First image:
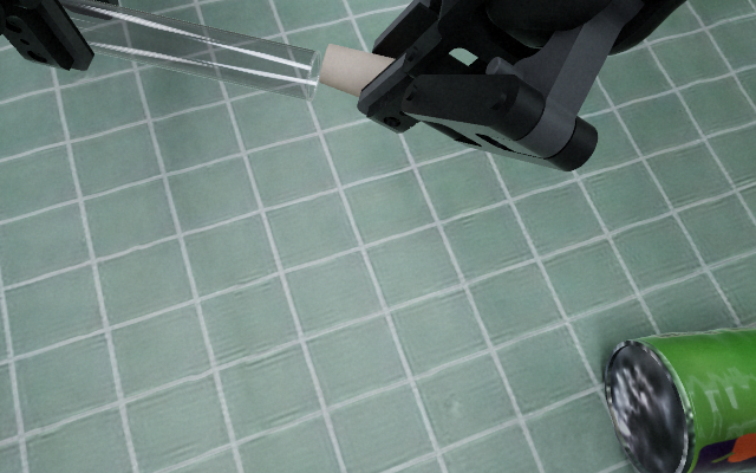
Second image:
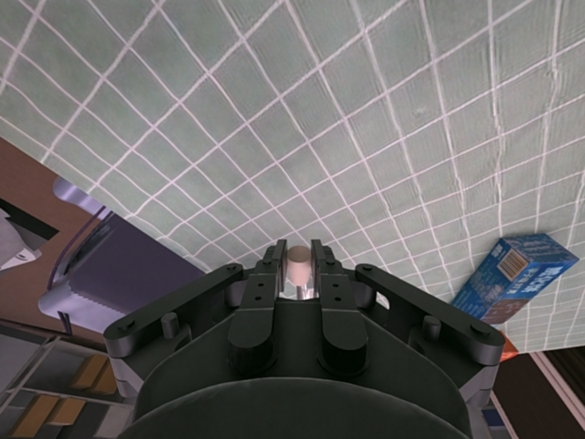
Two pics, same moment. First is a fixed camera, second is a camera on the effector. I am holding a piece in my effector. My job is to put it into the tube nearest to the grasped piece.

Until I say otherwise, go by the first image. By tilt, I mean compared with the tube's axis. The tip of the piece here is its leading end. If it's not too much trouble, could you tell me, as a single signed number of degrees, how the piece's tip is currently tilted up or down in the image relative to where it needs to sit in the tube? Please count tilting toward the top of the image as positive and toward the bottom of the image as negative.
+4°
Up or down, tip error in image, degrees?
Up 4°
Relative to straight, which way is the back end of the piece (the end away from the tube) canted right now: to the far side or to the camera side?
Far side
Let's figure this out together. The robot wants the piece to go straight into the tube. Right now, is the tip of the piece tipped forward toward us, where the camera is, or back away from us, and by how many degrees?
Forward toward us, 6 degrees.
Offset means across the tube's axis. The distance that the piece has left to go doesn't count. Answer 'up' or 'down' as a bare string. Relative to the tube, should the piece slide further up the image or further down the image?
down
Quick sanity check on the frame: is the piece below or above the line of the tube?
Above
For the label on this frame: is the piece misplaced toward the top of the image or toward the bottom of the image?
Top
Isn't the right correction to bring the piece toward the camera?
Yes
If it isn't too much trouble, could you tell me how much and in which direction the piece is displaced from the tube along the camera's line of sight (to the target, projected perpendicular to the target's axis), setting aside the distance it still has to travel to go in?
3.2 mm away from the camera
